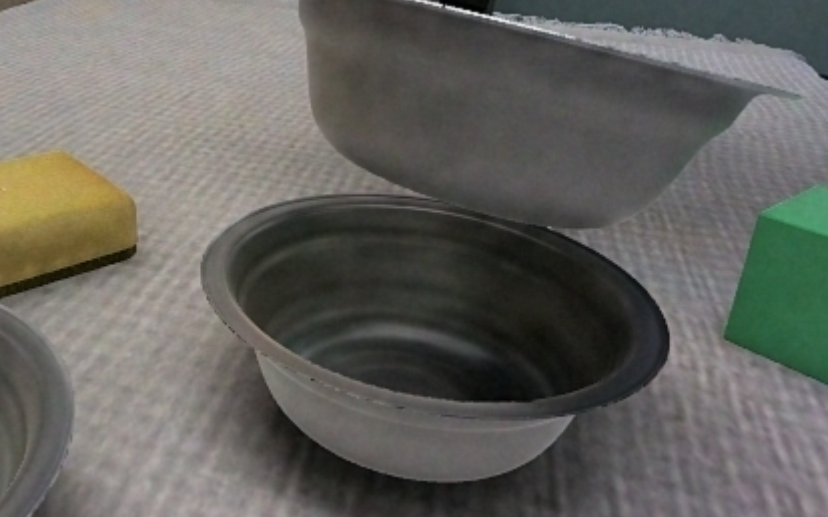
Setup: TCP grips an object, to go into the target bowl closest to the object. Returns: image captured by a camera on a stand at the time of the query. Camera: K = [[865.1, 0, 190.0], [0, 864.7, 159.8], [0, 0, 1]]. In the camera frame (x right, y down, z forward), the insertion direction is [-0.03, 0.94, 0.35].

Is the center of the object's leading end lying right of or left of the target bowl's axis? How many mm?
right, 7 mm
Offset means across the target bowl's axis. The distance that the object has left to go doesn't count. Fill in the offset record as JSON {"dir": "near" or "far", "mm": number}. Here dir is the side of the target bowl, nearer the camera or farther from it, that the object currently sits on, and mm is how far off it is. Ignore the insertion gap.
{"dir": "near", "mm": 7}
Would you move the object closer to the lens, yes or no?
No
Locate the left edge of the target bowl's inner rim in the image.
(231, 246)
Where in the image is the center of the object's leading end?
(460, 185)
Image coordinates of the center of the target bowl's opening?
(421, 280)
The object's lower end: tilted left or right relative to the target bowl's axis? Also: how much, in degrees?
left, 9°
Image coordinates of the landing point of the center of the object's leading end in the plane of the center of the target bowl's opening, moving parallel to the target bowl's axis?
(443, 295)
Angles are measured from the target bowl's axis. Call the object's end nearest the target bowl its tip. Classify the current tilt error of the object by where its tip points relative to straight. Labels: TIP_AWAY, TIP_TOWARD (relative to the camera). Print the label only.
TIP_TOWARD
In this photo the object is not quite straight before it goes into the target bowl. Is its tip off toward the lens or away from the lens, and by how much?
Toward the lens, 11°
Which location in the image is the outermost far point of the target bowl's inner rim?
(434, 206)
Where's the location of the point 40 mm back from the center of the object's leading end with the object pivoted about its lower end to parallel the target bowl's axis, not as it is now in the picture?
(482, 43)
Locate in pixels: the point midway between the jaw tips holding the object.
(445, 17)
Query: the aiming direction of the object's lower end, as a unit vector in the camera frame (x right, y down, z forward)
[-0.23, 0.95, 0.22]
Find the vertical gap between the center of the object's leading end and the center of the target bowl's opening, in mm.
35 mm
